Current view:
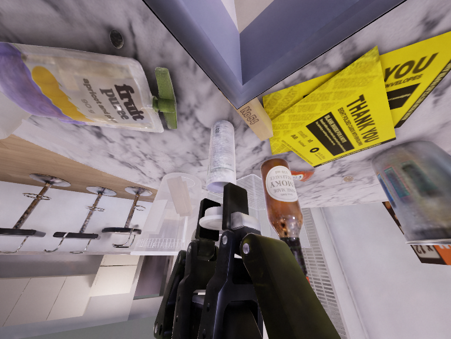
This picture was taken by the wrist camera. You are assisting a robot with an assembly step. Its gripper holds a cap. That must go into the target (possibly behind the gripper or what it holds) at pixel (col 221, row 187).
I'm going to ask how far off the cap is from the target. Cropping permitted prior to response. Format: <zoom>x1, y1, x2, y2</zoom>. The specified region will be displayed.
<zoom>180, 170, 280, 270</zoom>
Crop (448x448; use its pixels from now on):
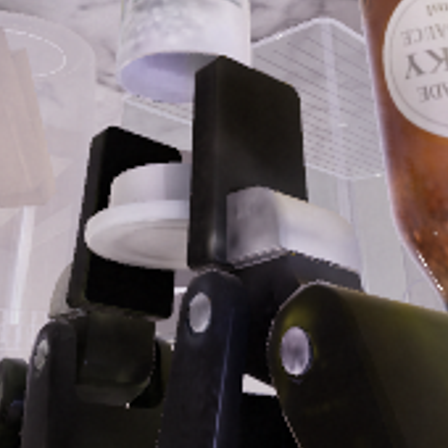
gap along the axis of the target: 23.9 mm
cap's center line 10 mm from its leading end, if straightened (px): (179, 243)
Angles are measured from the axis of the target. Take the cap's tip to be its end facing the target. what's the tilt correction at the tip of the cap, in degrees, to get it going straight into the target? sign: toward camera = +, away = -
+6°
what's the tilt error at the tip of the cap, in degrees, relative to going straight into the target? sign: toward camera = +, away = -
-6°
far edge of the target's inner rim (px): (183, 103)
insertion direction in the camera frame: [0.01, -0.86, 0.52]
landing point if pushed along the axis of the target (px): (183, 78)
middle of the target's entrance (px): (183, 79)
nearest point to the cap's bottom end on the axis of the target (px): (180, 190)
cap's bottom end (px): (180, 190)
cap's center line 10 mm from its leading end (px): (179, 242)
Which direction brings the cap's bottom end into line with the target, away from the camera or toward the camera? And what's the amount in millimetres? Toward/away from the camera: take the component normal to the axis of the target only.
away, 0.6 mm
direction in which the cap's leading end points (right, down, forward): [0.01, -0.80, 0.61]
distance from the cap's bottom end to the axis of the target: 0.6 mm
